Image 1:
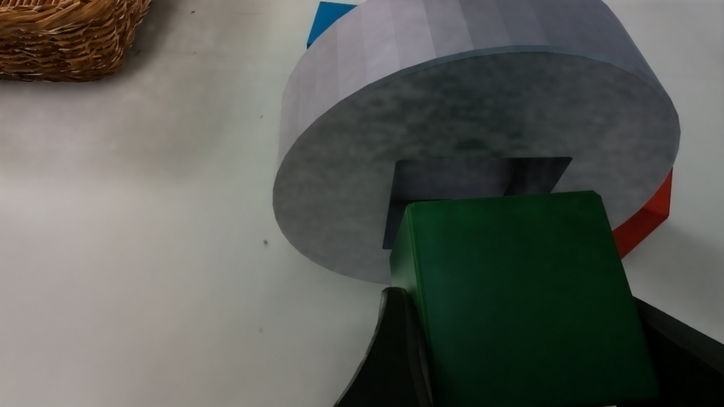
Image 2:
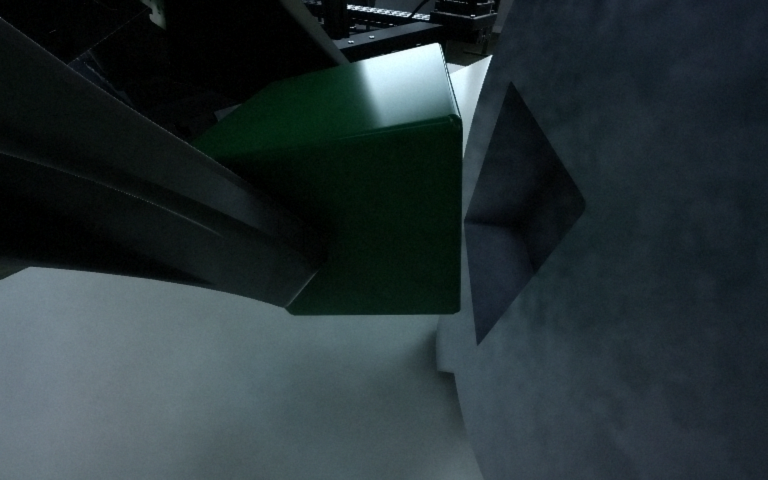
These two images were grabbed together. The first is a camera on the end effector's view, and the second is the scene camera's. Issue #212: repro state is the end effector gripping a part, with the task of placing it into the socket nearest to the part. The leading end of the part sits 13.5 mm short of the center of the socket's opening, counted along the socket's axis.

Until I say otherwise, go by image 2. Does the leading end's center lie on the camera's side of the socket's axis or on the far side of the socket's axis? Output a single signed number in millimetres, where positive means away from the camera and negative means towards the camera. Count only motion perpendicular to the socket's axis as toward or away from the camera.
-5
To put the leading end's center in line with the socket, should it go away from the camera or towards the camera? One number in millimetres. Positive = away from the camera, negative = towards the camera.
5
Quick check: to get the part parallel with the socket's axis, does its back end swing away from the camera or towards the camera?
towards
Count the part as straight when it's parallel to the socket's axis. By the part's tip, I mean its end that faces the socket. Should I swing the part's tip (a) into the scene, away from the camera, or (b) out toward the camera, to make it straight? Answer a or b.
a
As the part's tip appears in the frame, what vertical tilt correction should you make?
Tip tilted down
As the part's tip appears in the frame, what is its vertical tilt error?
Tip tilted up
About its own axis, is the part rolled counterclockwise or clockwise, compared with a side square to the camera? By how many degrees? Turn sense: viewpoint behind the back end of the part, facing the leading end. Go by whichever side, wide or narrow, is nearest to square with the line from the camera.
clockwise, 34°
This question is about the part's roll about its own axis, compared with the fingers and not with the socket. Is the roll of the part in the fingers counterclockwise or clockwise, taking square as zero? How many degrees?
counterclockwise, 1°
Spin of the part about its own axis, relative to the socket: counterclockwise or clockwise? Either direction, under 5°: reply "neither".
neither
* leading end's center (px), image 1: (477, 227)
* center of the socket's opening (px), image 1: (465, 209)
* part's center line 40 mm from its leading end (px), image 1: (505, 369)
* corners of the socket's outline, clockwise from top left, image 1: (396, 159), (574, 156), (515, 245), (382, 249)
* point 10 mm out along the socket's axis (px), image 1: (471, 235)
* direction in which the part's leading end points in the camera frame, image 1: [-0.09, -0.92, 0.38]
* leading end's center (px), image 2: (451, 179)
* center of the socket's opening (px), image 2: (493, 217)
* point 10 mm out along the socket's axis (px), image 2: (456, 214)
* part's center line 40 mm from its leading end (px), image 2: (308, 196)
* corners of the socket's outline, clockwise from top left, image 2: (510, 79), (588, 205), (477, 347), (463, 221)
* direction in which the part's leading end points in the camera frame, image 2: [0.97, -0.07, -0.22]
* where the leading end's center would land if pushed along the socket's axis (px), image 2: (505, 184)
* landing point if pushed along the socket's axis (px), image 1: (468, 191)
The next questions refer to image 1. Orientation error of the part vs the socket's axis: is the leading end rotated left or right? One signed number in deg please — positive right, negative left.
2
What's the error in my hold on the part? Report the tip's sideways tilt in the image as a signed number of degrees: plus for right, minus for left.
2°
